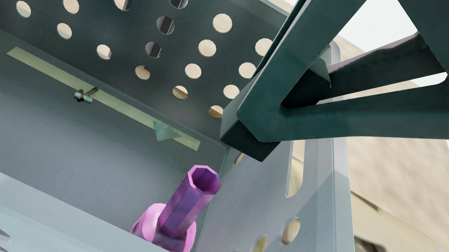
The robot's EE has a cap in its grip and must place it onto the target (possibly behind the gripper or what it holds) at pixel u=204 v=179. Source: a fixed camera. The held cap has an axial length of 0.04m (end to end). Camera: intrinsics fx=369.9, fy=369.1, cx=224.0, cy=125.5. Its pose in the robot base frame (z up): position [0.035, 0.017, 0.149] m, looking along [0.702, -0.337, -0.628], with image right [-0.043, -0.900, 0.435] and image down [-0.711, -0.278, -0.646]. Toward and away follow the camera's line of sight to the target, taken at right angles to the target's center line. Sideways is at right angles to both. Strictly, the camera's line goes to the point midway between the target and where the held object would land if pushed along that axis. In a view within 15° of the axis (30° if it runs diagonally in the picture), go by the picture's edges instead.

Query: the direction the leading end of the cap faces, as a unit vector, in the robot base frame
[-0.02, 0.12, -0.99]
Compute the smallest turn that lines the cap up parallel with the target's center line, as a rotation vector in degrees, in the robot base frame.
[-7, -1, 0]
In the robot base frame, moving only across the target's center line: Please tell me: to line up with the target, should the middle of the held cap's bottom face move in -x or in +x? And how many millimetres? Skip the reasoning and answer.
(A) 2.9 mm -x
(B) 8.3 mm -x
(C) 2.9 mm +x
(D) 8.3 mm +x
B
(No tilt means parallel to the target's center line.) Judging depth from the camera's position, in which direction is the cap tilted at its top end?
Away from the camera's position
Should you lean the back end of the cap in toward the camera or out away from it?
toward
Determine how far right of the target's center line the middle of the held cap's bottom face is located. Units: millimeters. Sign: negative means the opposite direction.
1.6
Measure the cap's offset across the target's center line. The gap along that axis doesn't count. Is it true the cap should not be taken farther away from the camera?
Yes
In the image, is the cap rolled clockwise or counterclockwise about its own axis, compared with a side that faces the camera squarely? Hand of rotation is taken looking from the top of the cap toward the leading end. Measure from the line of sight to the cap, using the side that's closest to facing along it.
Counterclockwise
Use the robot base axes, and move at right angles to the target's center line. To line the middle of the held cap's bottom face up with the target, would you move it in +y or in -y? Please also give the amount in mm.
+y, 6.5 mm
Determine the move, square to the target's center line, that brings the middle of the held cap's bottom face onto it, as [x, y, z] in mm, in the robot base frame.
[-8.3, 6.5, 0.0]
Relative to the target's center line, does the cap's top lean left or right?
Right
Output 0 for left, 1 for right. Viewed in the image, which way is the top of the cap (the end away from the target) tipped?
1
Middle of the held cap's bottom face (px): (242, 134)
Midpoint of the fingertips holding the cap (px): (253, 111)
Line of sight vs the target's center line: 43°
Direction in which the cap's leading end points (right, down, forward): [-0.54, 0.62, 0.57]
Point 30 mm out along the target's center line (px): (238, 132)
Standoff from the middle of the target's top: 22.0 mm
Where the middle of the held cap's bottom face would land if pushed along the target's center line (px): (218, 167)
